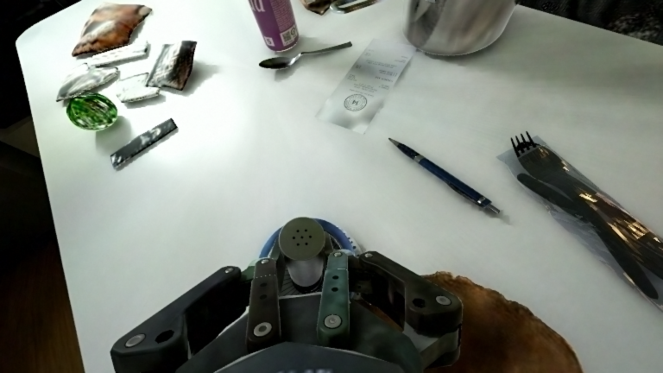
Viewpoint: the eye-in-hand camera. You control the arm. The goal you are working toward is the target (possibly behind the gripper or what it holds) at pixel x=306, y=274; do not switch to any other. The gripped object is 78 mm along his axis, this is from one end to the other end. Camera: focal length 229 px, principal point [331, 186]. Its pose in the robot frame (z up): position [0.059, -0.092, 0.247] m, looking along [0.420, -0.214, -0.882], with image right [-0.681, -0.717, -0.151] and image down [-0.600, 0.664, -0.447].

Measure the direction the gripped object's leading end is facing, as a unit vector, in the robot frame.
[0.05, 0.24, -0.97]

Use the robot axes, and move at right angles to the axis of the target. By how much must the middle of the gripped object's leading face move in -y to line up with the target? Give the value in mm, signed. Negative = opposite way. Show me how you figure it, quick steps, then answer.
Move down in the image ≈ 4.7 mm, along [-0.38, 0.92, 0.00]
Move away from the camera ≈ -1.2 mm, along [0.92, 0.38, 0.00]
y: 4.7 × 0.92 + -1.2 × 0.38 = 3.9 mm
So: -3.9

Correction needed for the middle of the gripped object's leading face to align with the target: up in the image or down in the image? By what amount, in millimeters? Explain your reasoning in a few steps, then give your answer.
Leading end at [306, 268], target at [306, 274]
Gap along the axis ≈ 5.0 mm
Pushed straight on, it lands at [307, 269]
Its miss has a component of 5.2 px up in the image
Scale that way ≈ 1.11 px/mm
Offset = 5.2 / 1.11 = 4.7 mm
So: Down, 4.7 mm

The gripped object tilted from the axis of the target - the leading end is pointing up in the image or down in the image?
Down

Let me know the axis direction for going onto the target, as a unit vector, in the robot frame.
[0.00, 0.00, -1.00]

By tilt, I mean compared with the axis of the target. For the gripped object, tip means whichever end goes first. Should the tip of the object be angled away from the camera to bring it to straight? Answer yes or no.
no

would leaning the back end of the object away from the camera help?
yes

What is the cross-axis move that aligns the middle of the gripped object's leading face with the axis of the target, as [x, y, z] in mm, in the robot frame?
[-2.9, 3.9, 0.0]
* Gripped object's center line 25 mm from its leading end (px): [305, 261]
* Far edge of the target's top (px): [293, 268]
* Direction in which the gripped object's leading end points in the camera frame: [-0.06, 0.57, 0.82]
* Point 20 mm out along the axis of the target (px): [300, 272]
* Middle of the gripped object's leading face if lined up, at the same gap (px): [304, 274]
